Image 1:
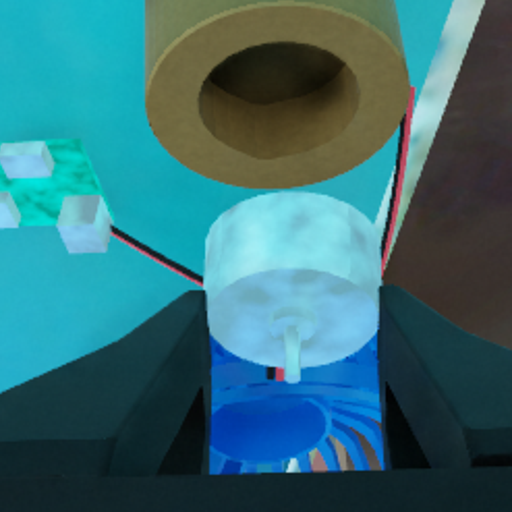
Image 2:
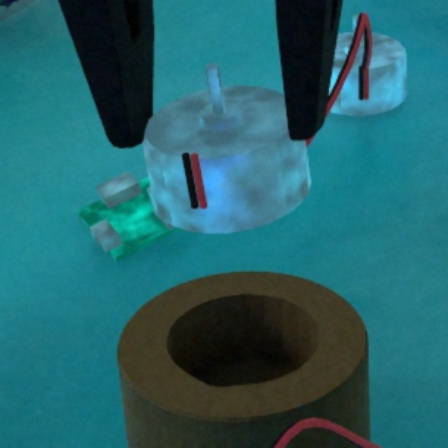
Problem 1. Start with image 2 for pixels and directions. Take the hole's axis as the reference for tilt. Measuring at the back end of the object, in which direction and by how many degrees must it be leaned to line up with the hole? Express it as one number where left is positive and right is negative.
-4°

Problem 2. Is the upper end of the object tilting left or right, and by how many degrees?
Left, 4 degrees

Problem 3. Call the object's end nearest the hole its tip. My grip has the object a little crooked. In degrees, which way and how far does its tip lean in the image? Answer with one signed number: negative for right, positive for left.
-4°
